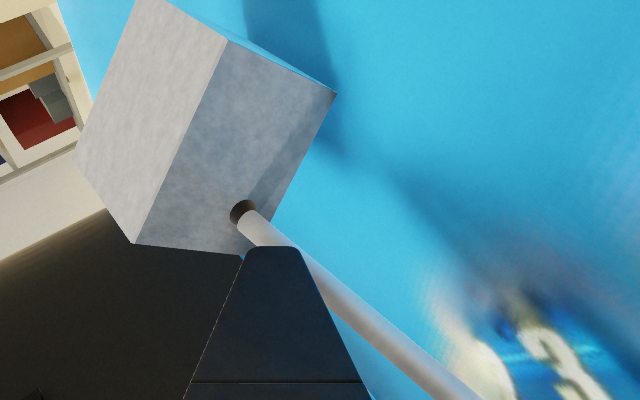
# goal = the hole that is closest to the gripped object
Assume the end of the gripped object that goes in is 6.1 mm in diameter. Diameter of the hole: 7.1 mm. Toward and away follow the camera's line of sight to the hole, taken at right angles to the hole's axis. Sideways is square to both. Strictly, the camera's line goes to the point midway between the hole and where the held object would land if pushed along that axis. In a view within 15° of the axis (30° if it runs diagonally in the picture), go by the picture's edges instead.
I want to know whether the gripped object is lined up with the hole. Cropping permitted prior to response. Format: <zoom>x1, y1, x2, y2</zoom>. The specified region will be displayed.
<zoom>190, 170, 360, 340</zoom>
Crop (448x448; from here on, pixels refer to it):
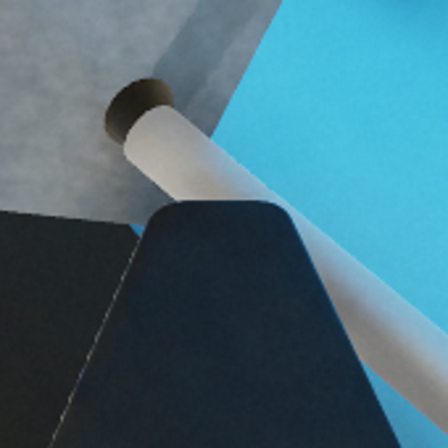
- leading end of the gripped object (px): (147, 131)
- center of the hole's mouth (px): (139, 111)
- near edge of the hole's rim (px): (119, 91)
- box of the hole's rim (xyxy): [104, 77, 173, 145]
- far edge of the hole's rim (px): (158, 131)
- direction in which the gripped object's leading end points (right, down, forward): [-0.72, -0.55, 0.43]
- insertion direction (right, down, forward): [-0.60, -0.49, 0.63]
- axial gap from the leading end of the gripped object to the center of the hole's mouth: 0.8 mm
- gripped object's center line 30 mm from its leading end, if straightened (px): (348, 333)
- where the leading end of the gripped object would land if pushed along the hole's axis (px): (142, 126)
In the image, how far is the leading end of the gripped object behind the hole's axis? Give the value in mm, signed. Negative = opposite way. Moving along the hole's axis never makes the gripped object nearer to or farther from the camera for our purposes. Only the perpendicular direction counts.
+1.7
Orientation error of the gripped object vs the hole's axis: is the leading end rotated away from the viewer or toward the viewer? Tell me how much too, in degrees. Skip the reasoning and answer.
toward, 13°
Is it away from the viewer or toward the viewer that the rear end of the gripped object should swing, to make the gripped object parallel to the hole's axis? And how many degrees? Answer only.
toward, 13°
